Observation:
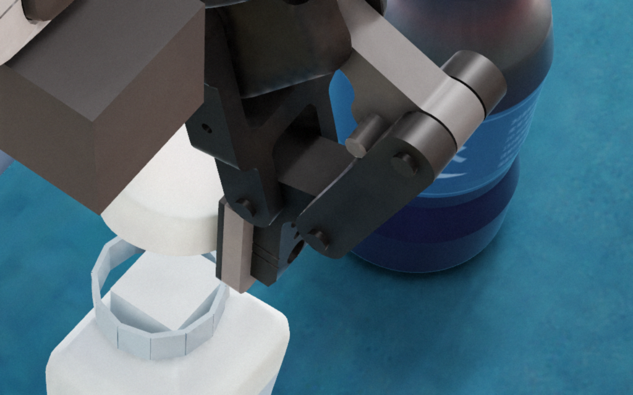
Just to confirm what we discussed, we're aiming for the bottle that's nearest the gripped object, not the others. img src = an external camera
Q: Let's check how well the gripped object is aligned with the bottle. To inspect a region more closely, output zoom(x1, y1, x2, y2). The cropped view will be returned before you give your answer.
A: zoom(0, 75, 320, 395)
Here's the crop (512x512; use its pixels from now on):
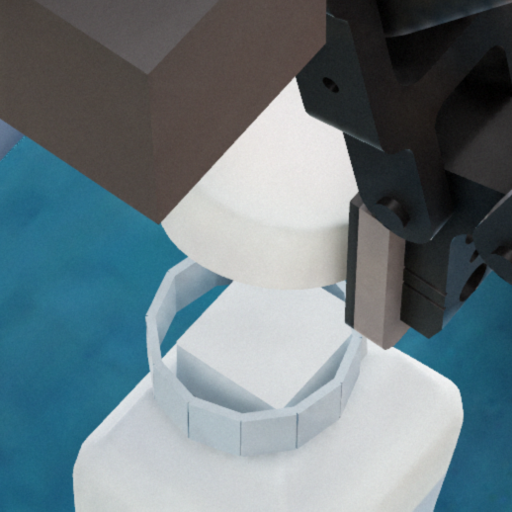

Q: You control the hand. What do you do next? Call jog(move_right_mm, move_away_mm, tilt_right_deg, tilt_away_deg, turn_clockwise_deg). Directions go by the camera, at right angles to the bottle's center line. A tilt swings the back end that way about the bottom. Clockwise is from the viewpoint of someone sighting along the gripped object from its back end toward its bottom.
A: jog(-3.4, -4.5, -6, -7, 0)

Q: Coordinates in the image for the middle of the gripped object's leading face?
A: (281, 194)

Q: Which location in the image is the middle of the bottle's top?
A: (255, 326)

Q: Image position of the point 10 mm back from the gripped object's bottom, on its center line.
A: (290, 149)

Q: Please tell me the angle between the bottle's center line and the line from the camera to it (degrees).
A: 30 degrees

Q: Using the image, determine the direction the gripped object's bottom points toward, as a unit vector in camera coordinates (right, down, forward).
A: [-0.18, 0.63, 0.76]

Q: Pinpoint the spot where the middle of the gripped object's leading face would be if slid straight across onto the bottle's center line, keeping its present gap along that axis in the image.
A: (257, 220)

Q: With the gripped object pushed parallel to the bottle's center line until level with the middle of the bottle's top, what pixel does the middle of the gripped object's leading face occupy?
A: (279, 301)

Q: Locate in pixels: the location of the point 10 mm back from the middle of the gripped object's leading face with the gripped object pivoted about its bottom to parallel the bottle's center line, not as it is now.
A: (282, 156)
